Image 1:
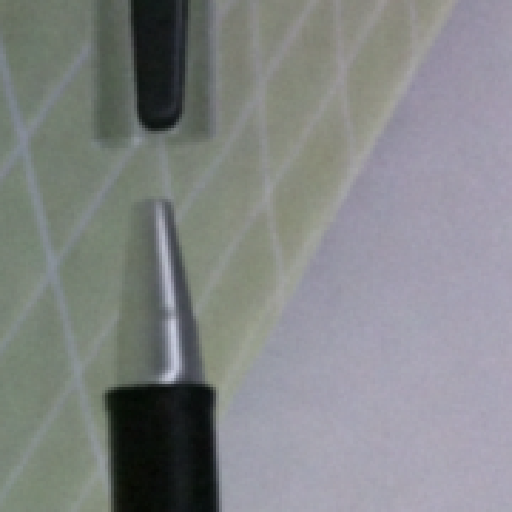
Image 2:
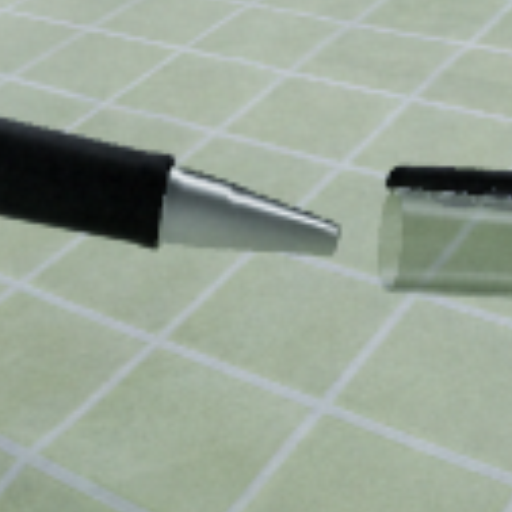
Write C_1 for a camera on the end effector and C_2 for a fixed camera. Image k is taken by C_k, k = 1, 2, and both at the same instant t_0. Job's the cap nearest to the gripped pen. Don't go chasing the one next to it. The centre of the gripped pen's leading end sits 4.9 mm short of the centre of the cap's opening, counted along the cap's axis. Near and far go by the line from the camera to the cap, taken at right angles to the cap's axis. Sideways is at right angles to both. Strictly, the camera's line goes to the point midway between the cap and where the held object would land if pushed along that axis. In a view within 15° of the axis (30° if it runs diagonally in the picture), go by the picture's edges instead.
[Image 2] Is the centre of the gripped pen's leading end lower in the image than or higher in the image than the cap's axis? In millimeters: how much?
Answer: Lower, 0.3 mm

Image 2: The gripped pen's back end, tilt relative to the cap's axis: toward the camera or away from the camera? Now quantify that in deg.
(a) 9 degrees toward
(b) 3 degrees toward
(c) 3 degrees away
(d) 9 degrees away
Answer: c

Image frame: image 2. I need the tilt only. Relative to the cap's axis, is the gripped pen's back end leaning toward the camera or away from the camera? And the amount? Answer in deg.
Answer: Away, 3 degrees

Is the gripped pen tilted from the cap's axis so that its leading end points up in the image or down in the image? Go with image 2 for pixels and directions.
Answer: Down

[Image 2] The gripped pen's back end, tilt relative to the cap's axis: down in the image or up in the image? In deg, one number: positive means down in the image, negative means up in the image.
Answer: -8
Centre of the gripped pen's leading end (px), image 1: (150, 202)
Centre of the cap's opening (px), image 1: (154, 141)
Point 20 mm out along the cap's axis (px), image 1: (156, 386)
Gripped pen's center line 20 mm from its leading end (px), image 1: (161, 446)
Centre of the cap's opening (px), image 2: (389, 240)
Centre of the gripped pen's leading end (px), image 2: (337, 240)
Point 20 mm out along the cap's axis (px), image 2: (167, 224)
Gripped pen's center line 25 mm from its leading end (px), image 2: (51, 177)
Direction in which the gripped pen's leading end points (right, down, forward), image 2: [0.95, 0.18, 0.24]
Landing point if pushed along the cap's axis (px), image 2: (389, 244)
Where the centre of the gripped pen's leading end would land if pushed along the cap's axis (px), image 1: (149, 141)
